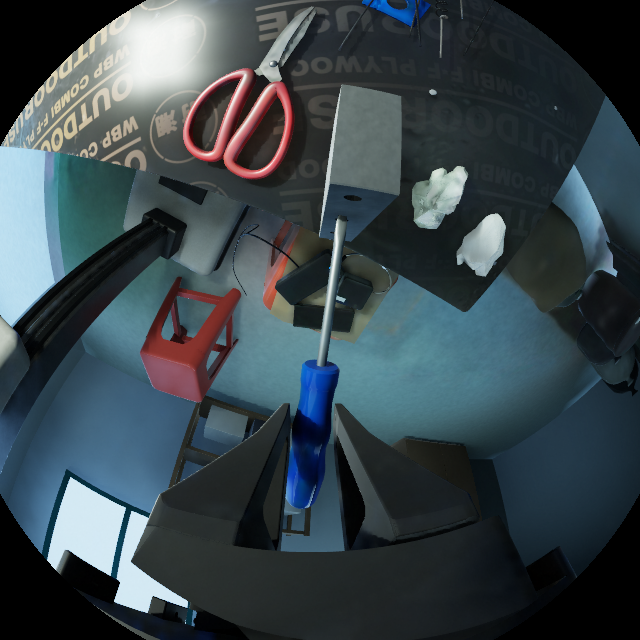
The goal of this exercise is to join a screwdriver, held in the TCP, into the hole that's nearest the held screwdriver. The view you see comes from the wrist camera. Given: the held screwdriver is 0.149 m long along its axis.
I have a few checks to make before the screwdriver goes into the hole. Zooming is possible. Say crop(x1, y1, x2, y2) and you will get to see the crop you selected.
crop(270, 190, 390, 310)
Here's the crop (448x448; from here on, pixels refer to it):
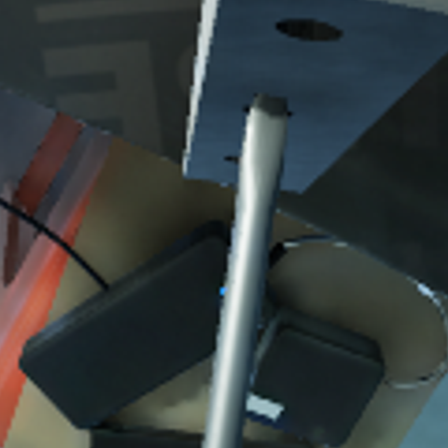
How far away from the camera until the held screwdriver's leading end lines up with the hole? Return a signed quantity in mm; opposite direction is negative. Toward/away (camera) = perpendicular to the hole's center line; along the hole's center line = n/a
9.5
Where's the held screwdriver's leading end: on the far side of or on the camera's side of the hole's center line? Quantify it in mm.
9.5 mm to the camera's side
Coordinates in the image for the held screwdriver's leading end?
(271, 96)
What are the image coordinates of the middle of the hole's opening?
(267, 111)
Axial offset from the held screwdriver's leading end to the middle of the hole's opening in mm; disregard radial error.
0.7 mm
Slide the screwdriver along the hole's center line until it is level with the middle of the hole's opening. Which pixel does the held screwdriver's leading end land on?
(271, 90)
